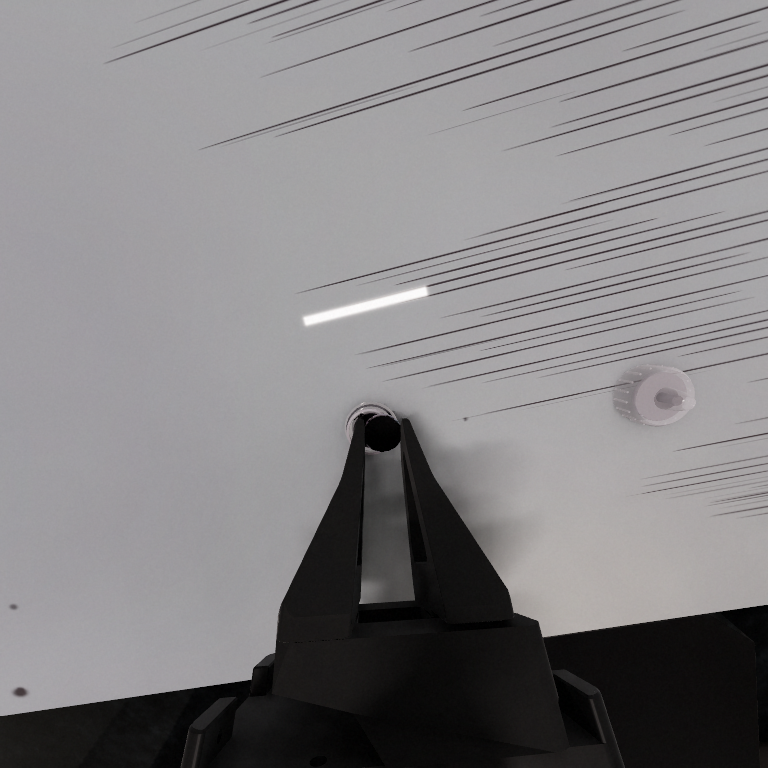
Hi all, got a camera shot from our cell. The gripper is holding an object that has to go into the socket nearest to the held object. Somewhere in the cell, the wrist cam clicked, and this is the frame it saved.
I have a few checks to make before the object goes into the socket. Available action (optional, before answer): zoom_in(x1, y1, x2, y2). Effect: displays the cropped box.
zoom_in(330, 370, 460, 500)
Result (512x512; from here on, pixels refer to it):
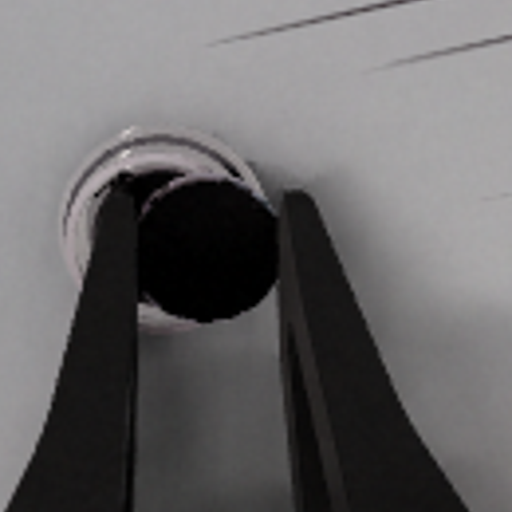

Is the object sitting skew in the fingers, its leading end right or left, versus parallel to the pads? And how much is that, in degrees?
Can't tell exactly from this view: somewhere between 22 degrees left and 16 degrees right. A closer look or another angle would help.

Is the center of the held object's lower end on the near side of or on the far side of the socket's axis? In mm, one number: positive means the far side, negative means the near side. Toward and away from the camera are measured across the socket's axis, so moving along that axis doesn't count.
-3

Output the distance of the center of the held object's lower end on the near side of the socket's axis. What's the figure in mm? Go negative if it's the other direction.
3

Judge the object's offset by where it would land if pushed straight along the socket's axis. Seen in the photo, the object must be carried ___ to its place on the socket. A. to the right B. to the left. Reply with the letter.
B

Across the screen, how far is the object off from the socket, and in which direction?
6 mm to the right

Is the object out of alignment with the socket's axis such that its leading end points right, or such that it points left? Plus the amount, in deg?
left, 6 degrees
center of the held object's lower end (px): (206,243)
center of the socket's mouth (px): (158,244)
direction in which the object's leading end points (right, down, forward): [-0.06, -0.19, 0.98]
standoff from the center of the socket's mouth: 3 mm
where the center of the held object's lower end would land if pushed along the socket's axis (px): (207,236)
